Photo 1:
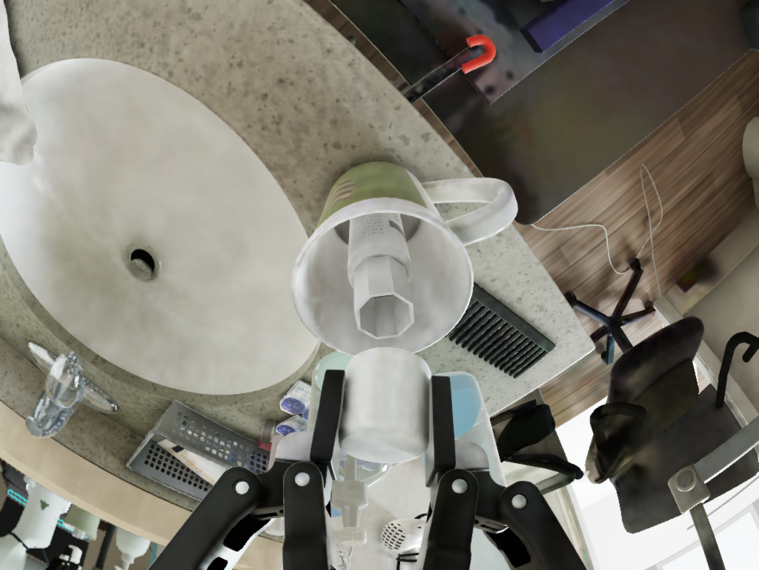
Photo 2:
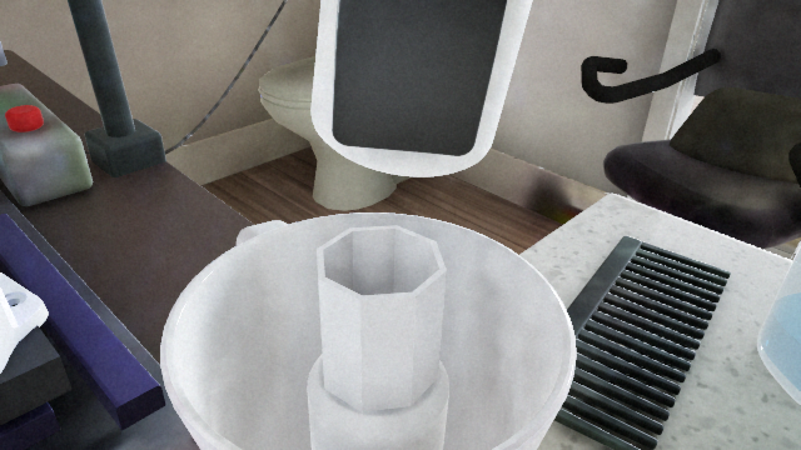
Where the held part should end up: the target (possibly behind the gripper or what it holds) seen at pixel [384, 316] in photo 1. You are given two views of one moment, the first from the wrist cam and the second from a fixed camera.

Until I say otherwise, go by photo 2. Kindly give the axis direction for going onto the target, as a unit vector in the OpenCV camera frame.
[-0.03, 0.85, 0.52]
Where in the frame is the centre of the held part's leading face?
(401, 128)
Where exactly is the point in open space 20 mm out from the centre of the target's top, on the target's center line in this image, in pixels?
(380, 176)
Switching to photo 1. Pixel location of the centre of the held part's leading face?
(388, 371)
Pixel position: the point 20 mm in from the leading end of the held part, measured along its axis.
(385, 414)
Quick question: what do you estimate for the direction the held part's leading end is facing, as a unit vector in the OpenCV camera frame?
[0.08, -0.66, 0.75]
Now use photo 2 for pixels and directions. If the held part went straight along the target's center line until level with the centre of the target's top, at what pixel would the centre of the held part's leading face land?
(397, 260)
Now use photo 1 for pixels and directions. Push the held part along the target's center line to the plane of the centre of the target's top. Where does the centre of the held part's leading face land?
(383, 323)
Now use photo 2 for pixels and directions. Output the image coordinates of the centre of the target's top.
(379, 259)
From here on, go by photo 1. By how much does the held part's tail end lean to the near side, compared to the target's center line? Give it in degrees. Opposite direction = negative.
-6
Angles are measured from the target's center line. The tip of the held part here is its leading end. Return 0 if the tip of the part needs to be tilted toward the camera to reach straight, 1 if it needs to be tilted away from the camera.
1
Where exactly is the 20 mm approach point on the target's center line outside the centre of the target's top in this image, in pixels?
(388, 346)
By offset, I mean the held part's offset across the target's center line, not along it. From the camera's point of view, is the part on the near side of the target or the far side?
The far side.
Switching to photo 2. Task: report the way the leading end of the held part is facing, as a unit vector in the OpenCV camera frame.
[-0.15, 0.77, 0.62]
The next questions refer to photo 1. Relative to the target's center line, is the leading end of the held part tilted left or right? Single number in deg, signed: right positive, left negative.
8
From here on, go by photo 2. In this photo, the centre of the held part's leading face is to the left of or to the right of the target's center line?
right
